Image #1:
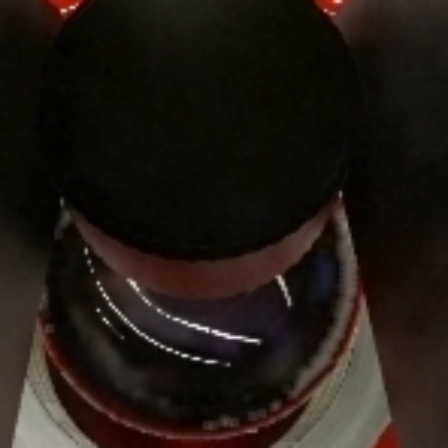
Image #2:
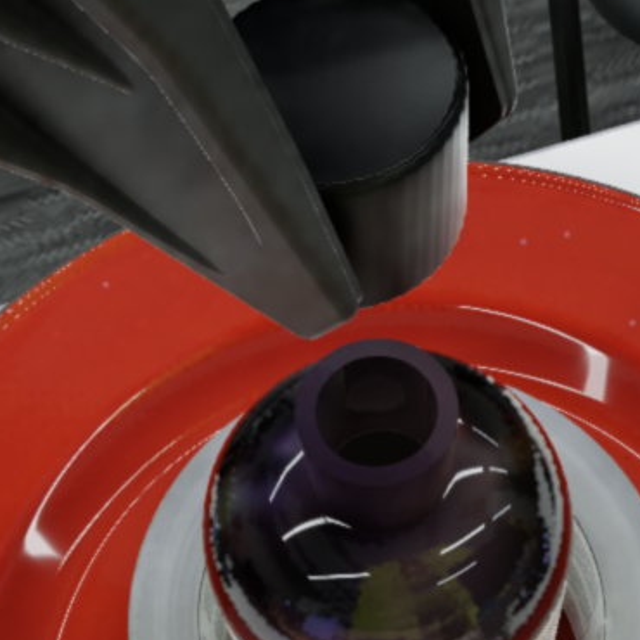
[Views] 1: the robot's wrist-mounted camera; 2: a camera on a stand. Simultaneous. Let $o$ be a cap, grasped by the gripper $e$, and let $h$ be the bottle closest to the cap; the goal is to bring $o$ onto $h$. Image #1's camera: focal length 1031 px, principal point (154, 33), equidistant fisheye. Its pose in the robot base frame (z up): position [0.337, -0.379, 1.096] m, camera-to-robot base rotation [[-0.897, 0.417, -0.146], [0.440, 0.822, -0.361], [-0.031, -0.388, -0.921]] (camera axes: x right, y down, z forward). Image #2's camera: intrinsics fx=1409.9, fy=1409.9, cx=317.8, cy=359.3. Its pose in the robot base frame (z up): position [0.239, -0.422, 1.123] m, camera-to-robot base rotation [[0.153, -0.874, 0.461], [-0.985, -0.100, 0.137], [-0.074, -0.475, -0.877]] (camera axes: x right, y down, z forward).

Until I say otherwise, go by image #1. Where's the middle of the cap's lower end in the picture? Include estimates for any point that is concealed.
(200, 164)
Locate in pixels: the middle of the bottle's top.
(199, 232)
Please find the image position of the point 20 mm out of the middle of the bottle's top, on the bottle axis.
(200, 199)
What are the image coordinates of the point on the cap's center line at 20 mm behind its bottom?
(200, 95)
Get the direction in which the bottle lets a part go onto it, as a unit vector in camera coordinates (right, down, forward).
[0.03, 0.39, 0.92]
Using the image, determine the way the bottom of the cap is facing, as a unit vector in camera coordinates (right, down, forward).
[0.04, 0.39, 0.92]
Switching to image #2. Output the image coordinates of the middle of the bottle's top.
(376, 410)
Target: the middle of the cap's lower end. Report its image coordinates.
(340, 205)
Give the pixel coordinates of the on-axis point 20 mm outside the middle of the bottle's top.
(369, 337)
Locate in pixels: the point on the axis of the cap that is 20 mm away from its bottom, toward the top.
(330, 83)
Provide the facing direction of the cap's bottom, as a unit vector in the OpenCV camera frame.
[0.06, 0.48, 0.87]
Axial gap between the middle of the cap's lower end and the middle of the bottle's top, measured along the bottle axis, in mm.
45.6 mm
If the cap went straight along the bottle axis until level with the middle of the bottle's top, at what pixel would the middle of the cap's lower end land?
(360, 398)
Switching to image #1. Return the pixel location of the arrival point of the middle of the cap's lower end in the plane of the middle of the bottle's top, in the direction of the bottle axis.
(196, 251)
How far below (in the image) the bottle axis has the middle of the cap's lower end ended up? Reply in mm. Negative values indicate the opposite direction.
2.7
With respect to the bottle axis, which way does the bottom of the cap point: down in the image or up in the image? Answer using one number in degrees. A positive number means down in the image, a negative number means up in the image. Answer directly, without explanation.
0
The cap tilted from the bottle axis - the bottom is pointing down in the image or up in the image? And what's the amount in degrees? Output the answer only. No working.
0°
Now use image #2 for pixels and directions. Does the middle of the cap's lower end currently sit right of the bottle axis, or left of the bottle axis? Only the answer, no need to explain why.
left
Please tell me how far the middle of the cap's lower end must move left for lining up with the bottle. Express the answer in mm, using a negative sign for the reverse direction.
-1.9
